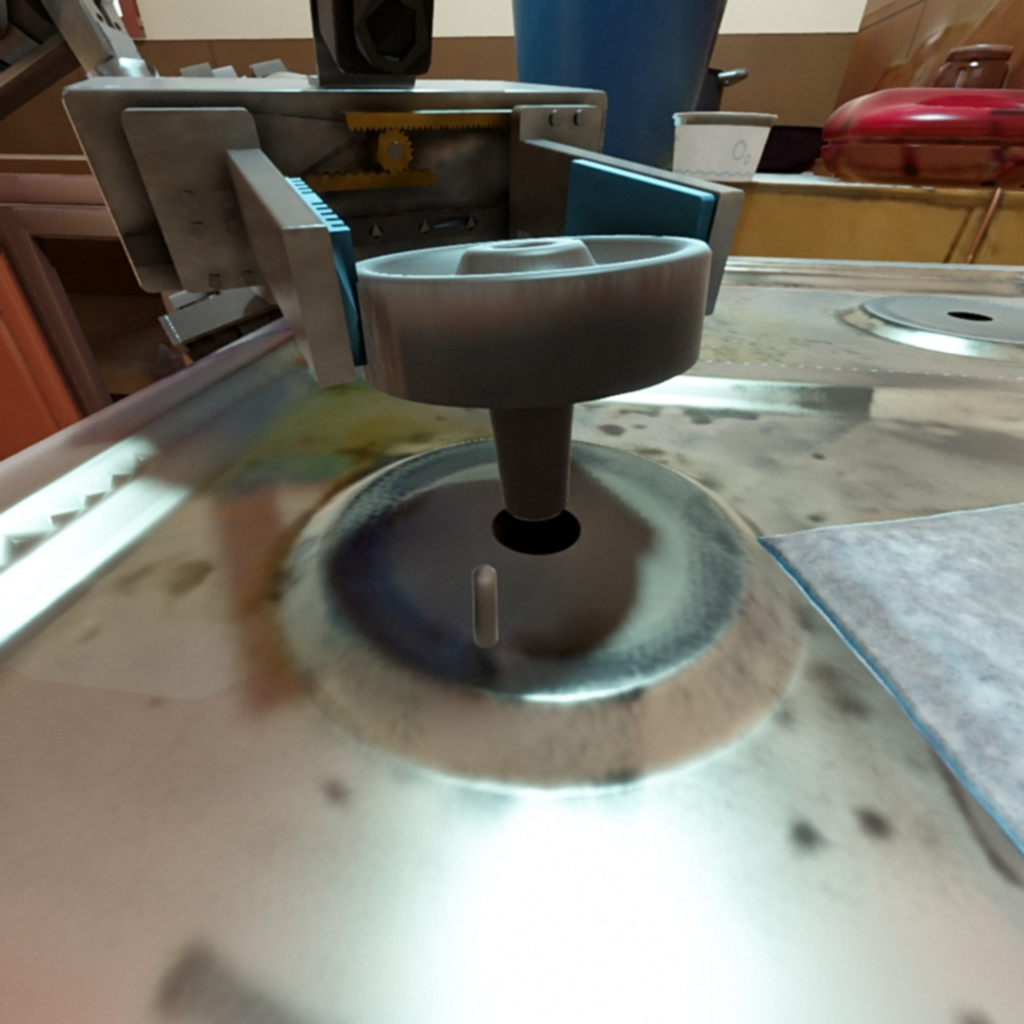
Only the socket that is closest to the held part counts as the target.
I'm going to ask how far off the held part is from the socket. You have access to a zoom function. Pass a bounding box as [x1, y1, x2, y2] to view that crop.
[360, 320, 760, 720]
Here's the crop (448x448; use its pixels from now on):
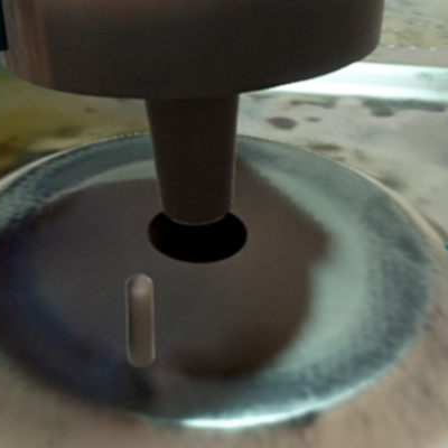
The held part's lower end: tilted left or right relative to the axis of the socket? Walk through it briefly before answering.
Lower end at (196, 207)
30 mm back along its center line: (190, 63)
If it were straight, that would be at (203, 65)
The difference has a component of 12.9 px left
At about 5.63 px/mm, that's 12.9 / 5.63 = 2.3 mm
Its rear end leans asin(2.3 / 30) = 4° that way, so its lower end points right
=> Right
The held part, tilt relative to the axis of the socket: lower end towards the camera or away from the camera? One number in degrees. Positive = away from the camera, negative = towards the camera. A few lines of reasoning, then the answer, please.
If it were straight, the held part would be seen about 57° from end-on
It's seen about 60° from end-on
Its rear end leans 60 - 57 = 3° away from the camera, so its lower end points towards the camera
=> -3
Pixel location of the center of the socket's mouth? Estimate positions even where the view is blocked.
(197, 231)
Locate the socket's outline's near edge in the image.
(195, 263)
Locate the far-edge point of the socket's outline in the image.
(198, 204)
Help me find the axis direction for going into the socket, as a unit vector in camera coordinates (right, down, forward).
[-0.01, 0.83, 0.56]
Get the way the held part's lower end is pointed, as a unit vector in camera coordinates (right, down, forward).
[0.06, 0.86, 0.51]
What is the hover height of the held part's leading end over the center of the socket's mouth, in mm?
6.3
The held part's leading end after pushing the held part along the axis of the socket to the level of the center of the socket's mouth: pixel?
(195, 232)
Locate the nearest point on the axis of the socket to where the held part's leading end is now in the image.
(198, 206)
